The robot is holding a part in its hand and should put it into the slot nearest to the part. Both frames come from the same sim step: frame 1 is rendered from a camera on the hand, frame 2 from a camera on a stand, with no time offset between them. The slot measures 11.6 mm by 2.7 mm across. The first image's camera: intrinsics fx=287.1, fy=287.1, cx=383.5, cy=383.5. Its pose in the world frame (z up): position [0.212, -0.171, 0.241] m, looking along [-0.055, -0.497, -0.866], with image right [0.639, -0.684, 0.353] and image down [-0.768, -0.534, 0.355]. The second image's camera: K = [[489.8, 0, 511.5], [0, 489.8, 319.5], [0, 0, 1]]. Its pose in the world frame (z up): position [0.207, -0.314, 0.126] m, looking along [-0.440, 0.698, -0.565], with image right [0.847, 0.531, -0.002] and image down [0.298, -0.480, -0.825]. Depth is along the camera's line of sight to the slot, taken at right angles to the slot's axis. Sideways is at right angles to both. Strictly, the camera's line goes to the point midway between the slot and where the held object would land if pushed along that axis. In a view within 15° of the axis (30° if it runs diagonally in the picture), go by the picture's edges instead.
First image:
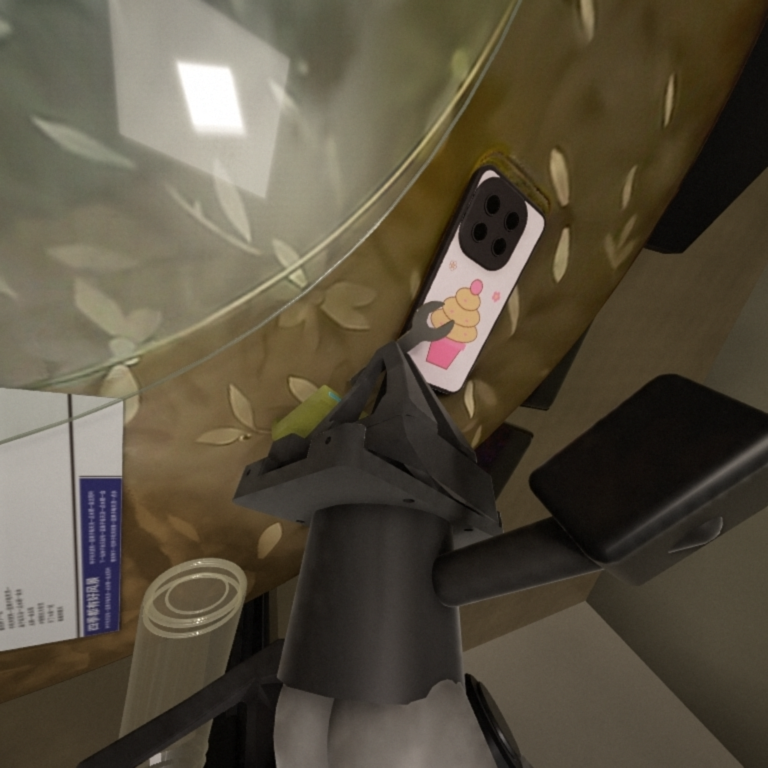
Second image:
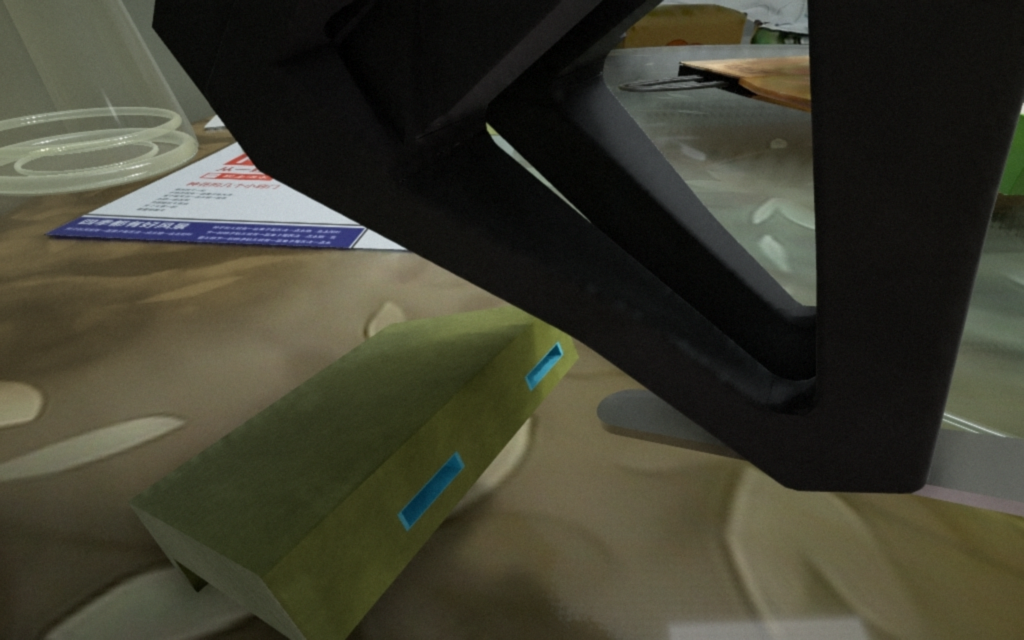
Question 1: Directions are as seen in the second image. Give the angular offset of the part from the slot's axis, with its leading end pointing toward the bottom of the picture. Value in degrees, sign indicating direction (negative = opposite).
-7.0
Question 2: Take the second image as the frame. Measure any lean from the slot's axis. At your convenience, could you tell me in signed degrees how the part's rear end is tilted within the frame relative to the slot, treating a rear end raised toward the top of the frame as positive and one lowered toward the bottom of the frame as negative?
-7.0°
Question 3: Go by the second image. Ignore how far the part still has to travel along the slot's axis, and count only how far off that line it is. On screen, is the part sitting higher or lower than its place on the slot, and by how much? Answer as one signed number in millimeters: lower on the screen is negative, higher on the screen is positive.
-7.6 mm
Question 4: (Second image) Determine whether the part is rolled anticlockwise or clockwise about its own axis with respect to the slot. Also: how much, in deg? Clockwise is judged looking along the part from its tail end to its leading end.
1.7° clockwise
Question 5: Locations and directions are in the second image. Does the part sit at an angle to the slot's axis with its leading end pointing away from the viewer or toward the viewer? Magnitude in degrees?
0.9° toward
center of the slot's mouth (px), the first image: (336, 398)
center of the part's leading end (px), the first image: (352, 385)
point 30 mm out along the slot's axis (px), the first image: (368, 373)
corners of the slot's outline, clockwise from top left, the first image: (330, 392), (343, 401), (343, 404), (329, 395)
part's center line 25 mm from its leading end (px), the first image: (380, 363)
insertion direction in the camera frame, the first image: [-0.73, 0.53, 0.43]
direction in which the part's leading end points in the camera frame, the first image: [-0.76, 0.57, 0.32]
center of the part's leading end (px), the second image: (601, 406)
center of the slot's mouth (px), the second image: (545, 365)
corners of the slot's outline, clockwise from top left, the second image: (557, 343), (561, 355), (532, 388), (527, 376)
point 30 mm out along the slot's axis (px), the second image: (705, 358)
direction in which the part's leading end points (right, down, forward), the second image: [-0.77, -0.03, 0.64]
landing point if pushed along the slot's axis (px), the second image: (548, 405)
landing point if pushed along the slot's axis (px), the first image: (341, 394)
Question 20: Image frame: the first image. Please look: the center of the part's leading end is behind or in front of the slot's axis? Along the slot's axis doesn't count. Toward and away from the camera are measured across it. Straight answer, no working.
behind
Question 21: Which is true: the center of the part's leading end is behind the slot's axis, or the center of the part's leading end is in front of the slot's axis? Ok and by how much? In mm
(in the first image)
7.7 mm behind
